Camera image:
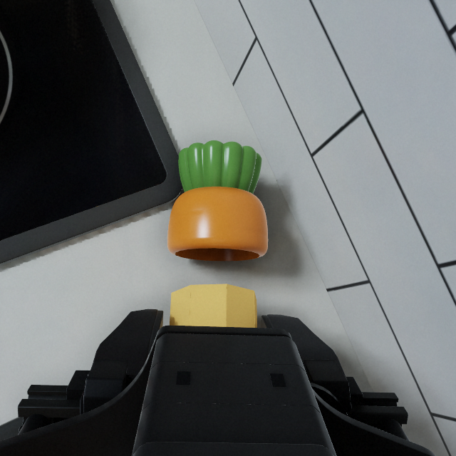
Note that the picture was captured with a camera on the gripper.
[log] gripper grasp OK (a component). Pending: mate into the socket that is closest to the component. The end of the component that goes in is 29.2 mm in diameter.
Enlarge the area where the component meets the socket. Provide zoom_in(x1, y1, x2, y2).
zoom_in(130, 190, 300, 360)
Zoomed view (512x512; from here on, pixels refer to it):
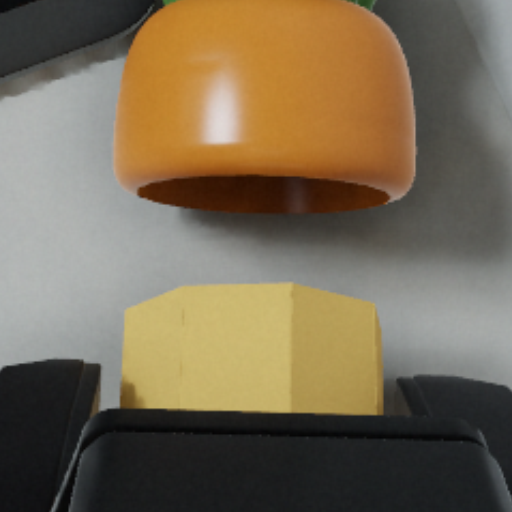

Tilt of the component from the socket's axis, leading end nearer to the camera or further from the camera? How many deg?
12° further

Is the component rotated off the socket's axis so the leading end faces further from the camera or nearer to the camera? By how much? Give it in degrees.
12° further

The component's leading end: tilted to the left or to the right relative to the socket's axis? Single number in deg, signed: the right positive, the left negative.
0

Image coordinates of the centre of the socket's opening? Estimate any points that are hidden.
(263, 195)

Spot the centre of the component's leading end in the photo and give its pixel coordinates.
(256, 320)

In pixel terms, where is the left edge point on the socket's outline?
(135, 192)

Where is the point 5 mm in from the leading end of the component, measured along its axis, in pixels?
(255, 361)

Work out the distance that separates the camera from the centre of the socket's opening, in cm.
17.7 cm

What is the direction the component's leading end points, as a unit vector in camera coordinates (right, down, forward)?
[0.01, -0.92, 0.40]

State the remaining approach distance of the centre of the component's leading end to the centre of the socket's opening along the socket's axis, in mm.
14.9 mm

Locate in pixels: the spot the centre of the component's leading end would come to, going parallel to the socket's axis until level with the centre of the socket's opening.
(259, 195)

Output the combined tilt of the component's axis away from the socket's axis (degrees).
12
